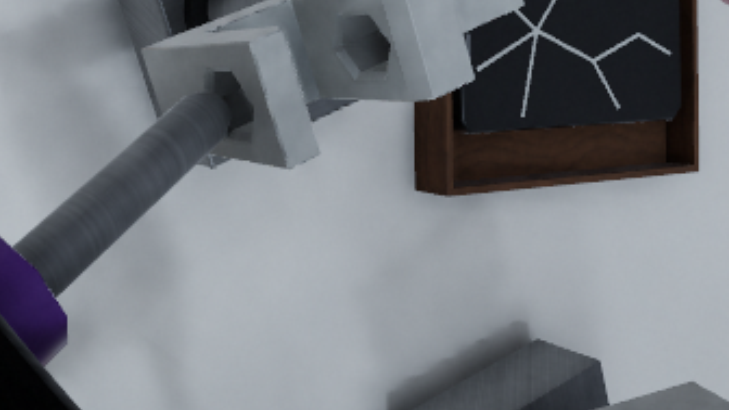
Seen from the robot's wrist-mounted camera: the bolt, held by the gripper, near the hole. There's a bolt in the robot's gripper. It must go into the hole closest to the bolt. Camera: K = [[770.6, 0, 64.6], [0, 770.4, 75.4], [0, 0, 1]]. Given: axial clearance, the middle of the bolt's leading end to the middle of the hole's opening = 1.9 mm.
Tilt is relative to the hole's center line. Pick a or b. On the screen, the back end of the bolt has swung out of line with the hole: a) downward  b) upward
a

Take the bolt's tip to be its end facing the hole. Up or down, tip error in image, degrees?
Up 15.3°

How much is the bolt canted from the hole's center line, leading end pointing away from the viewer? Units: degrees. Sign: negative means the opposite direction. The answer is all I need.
8.5

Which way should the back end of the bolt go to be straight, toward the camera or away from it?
Away from the camera, by 8.5°.

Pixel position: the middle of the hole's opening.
(227, 103)

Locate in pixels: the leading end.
(215, 106)

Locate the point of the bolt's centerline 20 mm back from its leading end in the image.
(121, 192)

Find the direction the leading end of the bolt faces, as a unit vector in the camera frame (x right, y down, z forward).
[0.70, -0.53, 0.48]

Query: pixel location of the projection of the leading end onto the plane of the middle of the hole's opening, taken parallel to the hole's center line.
(226, 102)

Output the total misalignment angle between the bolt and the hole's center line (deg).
17.4°
